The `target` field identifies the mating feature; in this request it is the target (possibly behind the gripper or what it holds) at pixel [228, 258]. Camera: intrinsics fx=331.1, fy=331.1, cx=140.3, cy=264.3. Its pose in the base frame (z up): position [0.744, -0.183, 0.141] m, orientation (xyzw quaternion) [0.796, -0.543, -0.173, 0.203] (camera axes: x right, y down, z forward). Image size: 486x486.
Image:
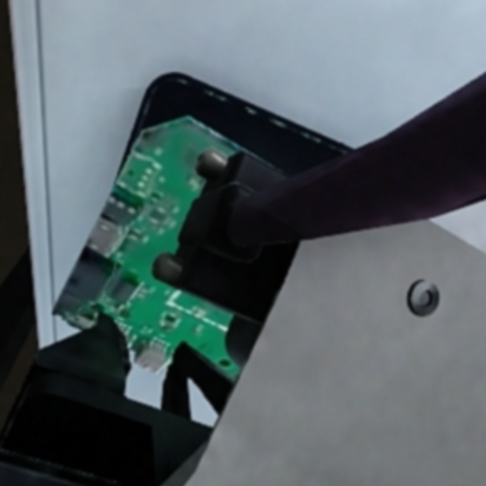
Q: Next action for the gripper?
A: Tilt the held board's rear end 4 degrees to the right and 5 degrees toward the viewer, pivoting on its leading end. Roll it 7 degrees anticlockwise, as seen from its rear end. Move the held board 11.3 mm to the right and 4.2 mm toward the viewer. Then guide it straight in.
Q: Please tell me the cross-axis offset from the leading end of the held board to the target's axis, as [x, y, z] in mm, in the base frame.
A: [10.5, -6.0, 0.0]
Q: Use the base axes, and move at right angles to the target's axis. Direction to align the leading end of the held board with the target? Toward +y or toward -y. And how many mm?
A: 6.0 mm -y
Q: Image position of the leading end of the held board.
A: (207, 287)
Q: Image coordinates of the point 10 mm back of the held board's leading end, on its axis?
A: (209, 304)
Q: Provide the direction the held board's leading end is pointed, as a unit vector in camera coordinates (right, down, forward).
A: [0.09, -0.60, 0.79]
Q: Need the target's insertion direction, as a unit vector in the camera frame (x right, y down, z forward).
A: [0.06, -0.51, 0.86]
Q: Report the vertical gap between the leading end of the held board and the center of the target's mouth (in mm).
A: 10.6
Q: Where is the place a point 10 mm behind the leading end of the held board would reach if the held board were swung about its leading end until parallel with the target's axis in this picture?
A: (210, 302)
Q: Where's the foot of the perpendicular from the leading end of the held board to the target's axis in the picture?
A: (233, 272)
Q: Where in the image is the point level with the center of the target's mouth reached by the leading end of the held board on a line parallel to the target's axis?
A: (204, 273)
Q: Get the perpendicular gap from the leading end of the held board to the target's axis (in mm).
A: 12.0
